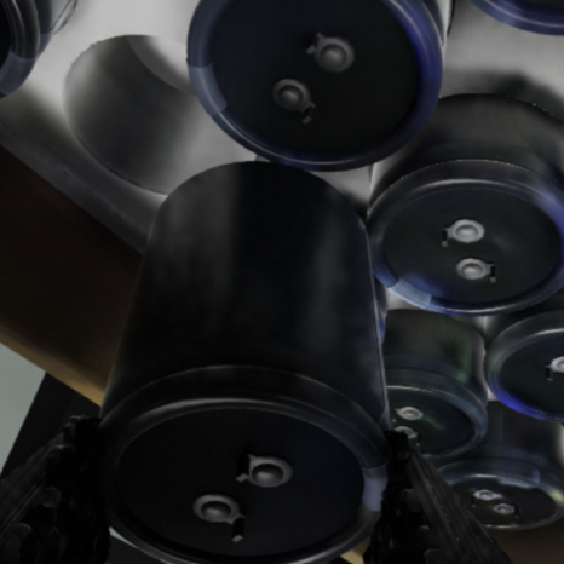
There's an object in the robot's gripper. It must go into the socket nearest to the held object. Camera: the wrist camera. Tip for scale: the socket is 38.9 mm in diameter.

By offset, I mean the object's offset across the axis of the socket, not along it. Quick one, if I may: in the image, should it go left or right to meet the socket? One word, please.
left

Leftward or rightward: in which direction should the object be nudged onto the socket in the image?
Leftward

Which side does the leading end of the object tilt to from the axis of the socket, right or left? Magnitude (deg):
left, 4.8°

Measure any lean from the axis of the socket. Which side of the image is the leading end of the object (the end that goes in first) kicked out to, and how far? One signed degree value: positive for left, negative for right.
4.8°

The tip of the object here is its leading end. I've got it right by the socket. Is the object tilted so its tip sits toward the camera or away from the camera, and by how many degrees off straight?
Tip away from the camera, 14.7°

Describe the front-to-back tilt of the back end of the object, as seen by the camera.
Leaning toward the camera
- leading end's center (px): [259, 253]
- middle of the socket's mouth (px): [161, 124]
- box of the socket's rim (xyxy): [63, 36, 258, 196]
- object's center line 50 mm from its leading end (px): [241, 497]
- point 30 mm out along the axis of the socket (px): [112, 234]
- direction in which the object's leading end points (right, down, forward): [0.01, -0.62, 0.78]
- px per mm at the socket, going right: 5.2

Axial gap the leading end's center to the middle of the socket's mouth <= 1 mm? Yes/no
no
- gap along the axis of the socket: 27 mm
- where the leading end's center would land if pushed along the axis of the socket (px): [287, 150]
